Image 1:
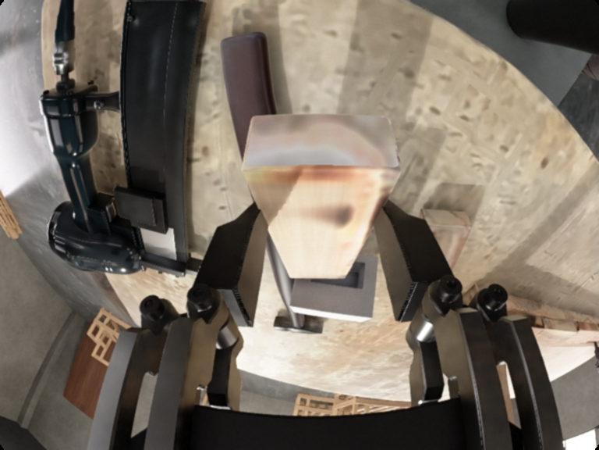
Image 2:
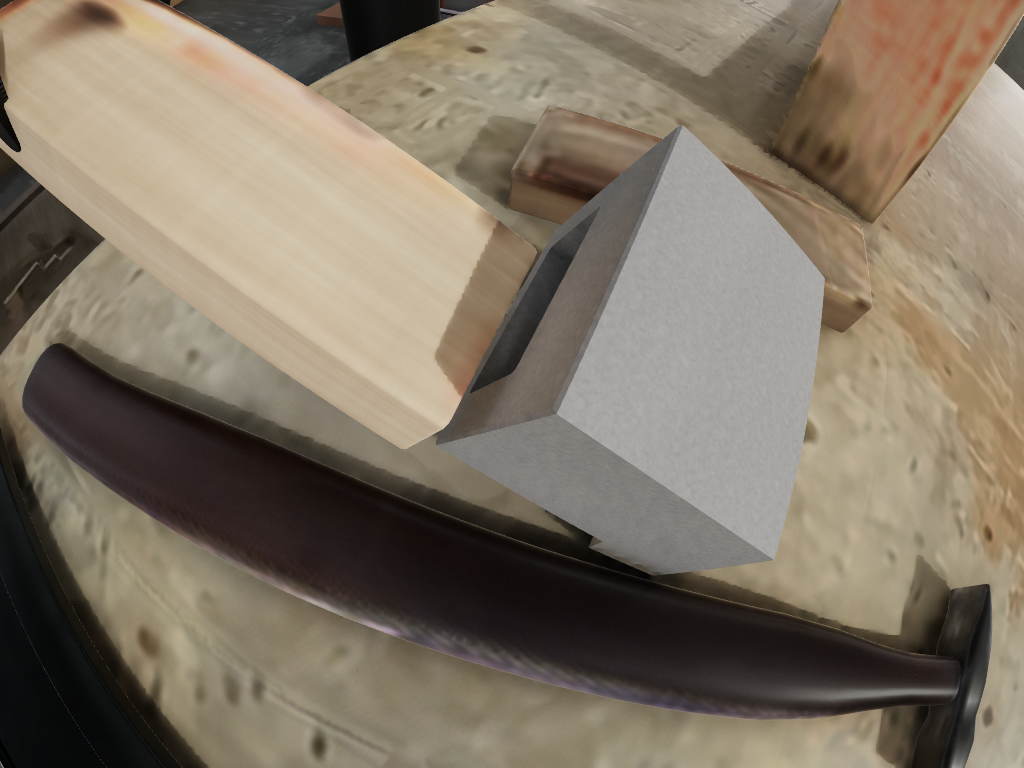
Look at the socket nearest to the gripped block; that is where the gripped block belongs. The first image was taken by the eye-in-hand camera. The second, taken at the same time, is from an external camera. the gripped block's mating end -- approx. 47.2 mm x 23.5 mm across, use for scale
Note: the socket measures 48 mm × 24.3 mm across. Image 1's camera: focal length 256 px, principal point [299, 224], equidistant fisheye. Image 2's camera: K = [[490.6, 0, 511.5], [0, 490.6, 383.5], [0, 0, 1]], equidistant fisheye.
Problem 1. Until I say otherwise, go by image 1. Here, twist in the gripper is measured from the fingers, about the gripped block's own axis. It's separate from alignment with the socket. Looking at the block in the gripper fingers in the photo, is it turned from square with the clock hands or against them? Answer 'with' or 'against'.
with

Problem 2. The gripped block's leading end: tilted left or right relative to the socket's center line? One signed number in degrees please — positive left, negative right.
0

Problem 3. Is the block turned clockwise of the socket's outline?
No.

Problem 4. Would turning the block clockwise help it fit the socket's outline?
Yes.
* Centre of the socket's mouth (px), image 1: [337, 272]
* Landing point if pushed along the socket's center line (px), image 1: [317, 267]
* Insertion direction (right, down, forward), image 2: [0.80, 0.54, 0.27]
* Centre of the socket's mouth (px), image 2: [536, 297]
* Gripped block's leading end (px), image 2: [473, 348]
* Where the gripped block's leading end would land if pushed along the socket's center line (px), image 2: [497, 364]
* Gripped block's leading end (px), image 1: [317, 265]

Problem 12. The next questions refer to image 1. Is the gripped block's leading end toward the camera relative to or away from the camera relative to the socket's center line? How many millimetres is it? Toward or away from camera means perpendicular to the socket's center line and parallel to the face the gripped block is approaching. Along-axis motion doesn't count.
1.2 mm away

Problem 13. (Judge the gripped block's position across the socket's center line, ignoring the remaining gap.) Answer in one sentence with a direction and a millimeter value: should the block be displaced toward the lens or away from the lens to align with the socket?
It should be displaced 1.2 mm toward the lens.
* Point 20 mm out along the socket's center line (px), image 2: [463, 245]

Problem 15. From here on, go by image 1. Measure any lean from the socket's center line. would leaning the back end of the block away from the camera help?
yes

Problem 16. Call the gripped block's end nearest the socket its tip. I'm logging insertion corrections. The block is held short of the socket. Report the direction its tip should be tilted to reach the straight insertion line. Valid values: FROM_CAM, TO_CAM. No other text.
TO_CAM
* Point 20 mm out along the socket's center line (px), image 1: [339, 266]
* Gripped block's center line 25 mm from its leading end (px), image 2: [375, 278]
